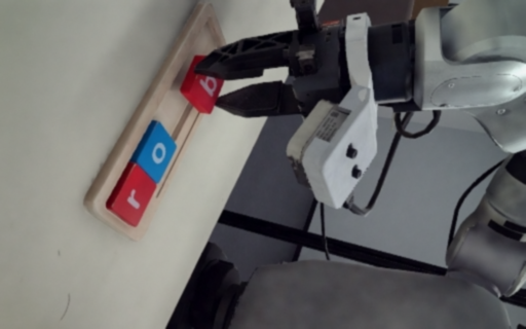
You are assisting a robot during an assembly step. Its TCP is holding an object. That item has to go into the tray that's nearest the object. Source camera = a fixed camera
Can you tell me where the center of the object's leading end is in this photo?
(198, 84)
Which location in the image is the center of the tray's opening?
(192, 78)
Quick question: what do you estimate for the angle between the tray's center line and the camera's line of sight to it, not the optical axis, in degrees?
58.7°
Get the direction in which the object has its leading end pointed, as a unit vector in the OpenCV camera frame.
[-0.88, -0.17, 0.44]
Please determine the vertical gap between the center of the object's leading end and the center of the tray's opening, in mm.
4.4 mm
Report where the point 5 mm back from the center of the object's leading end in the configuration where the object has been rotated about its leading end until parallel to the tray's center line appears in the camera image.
(203, 85)
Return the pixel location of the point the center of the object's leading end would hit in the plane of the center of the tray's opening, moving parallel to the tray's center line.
(192, 83)
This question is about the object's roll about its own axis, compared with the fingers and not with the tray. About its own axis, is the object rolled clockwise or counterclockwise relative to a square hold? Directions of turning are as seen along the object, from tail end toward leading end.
Counterclockwise
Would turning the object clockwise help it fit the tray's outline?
Yes.
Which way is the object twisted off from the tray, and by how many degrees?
Counterclockwise, 7.6°
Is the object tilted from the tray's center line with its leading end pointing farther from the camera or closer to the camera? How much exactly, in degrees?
Farther, 6.4°
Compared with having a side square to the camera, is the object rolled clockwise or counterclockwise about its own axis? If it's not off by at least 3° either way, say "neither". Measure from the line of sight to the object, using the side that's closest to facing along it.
Clockwise
